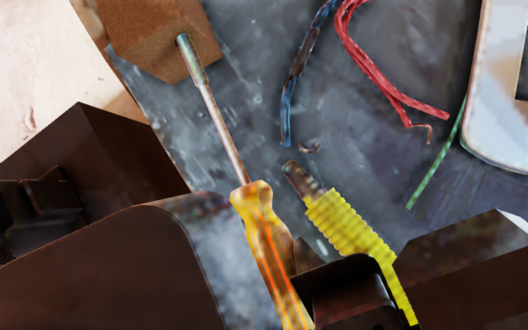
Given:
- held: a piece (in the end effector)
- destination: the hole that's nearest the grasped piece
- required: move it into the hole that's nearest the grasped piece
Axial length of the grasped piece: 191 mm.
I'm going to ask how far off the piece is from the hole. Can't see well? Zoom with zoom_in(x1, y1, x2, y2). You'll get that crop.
zoom_in(130, 0, 230, 100)
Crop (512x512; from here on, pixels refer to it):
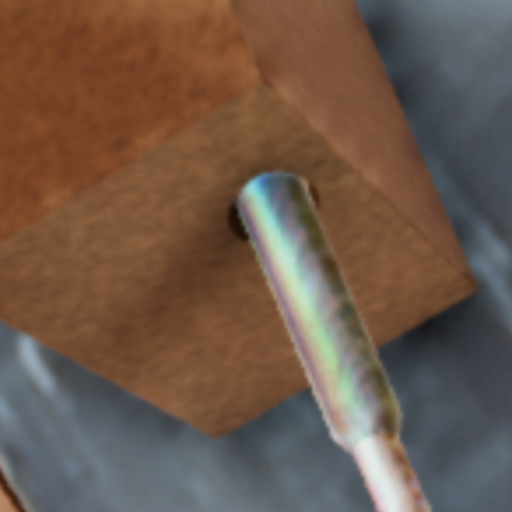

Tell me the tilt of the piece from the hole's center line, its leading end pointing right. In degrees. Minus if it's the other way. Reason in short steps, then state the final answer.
Leading end at [270, 192]
30 mm back along its center line: [361, 413]
If it were straight, that would be at [360, 412]
The difference has a component of 0.6 px right
At about 8.63 px/mm, that's 0.6 / 8.63 = 0.1 mm
Its tail end leans asin(0.1 / 30) = 0° that way
Answer: 0

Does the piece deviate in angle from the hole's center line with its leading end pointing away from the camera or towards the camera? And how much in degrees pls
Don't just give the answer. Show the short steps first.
If it were straight, the piece would be seen about 57° from end-on
It's seen about 58° from end-on
Its tail end leans 58 - 57 = 1° away from the camera, so its leading end points towards the camera
Answer: Towards, 1°

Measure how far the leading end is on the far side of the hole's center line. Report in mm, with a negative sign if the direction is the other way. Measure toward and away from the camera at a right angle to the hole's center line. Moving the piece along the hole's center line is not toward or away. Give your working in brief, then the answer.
Leading end at [270, 192], hole at [274, 210]
Gap along the axis ≈ 1.9 mm
Pushed straight in, it lands at [264, 178]
Its miss has a component of 33.3 px towards the camera
Scale that way ≈ 4.86 px/mm
Offset = 33.3 / 4.86 = 6.9 mm
Answer: -6.9
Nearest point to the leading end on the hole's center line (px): [279, 224]
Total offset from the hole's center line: 6.9 mm
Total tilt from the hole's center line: 1°
